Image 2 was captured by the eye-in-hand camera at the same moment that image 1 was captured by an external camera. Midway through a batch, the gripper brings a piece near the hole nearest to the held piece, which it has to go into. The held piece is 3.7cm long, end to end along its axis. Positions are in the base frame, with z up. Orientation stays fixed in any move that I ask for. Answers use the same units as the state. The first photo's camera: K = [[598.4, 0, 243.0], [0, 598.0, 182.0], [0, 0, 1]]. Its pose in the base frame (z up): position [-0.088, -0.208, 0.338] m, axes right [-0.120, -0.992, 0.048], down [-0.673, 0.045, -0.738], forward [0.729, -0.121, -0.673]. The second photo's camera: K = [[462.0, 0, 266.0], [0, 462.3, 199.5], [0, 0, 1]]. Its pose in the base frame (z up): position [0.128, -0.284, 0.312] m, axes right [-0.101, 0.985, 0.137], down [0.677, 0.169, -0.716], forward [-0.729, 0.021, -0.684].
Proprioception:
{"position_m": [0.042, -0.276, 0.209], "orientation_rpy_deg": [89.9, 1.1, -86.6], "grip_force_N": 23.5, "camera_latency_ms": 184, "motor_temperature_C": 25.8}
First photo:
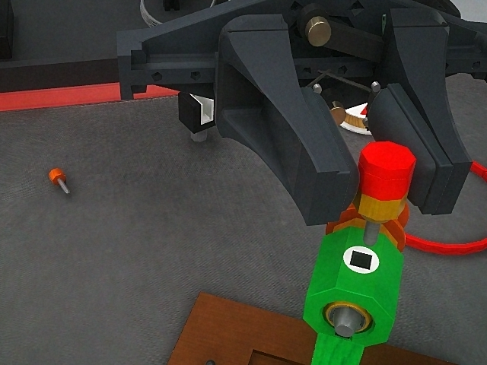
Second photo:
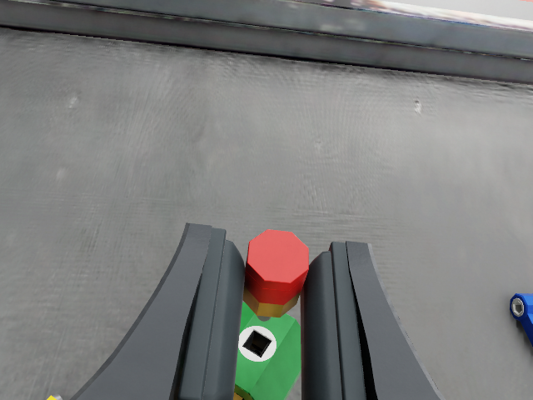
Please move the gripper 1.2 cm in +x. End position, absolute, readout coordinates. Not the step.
[0.054, -0.276, 0.209]
